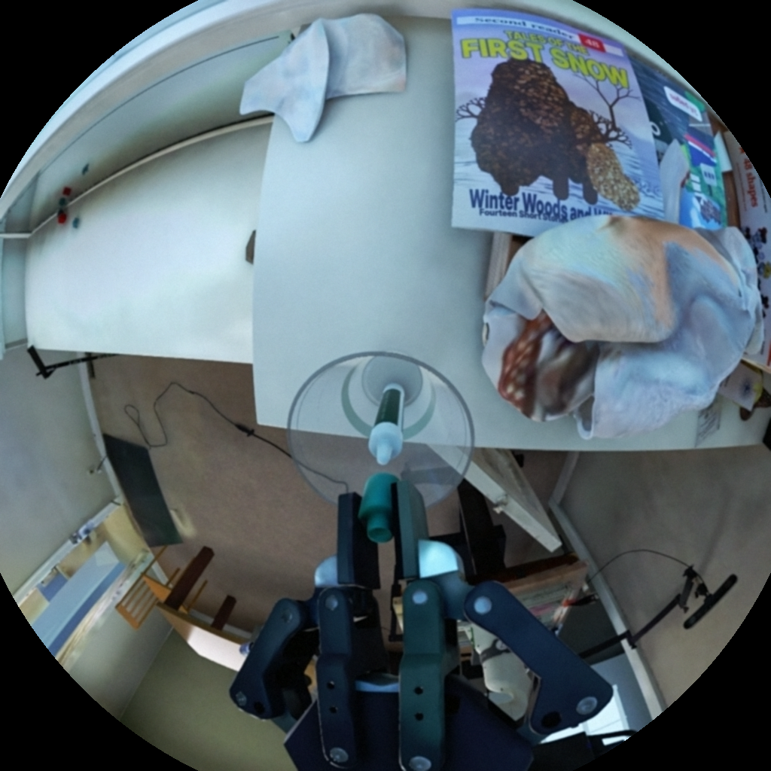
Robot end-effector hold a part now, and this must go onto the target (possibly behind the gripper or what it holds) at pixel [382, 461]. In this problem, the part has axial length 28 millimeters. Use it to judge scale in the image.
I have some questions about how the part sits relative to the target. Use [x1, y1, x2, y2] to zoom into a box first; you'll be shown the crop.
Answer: [330, 450, 430, 550]
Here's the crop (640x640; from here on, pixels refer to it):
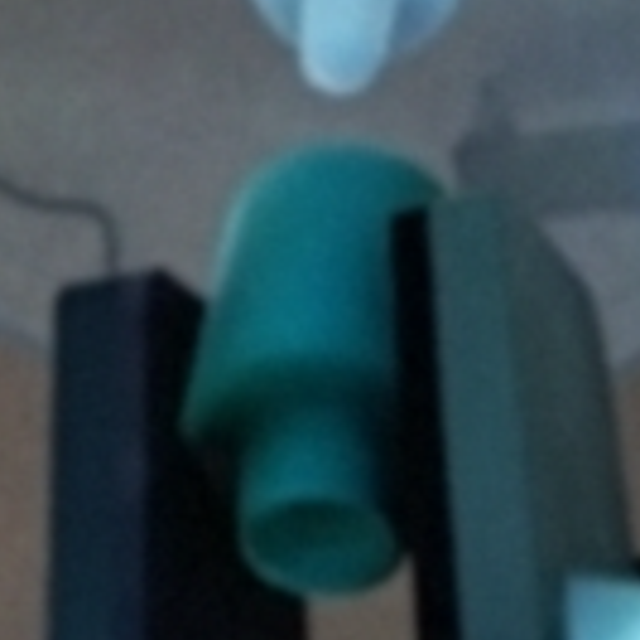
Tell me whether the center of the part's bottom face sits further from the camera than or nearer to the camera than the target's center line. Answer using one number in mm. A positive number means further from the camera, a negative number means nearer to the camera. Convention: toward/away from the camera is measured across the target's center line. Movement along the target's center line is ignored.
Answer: +2.3
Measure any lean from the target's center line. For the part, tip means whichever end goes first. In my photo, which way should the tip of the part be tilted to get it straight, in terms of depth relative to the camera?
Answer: Away from the camera
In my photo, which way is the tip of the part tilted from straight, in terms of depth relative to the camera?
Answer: Toward the camera
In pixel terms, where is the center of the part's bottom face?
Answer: (352, 241)
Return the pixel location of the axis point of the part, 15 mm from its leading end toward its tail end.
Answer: (337, 395)
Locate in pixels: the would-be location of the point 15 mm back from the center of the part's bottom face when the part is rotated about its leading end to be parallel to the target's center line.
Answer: (332, 383)
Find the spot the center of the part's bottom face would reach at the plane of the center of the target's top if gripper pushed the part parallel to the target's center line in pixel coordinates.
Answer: (371, 101)
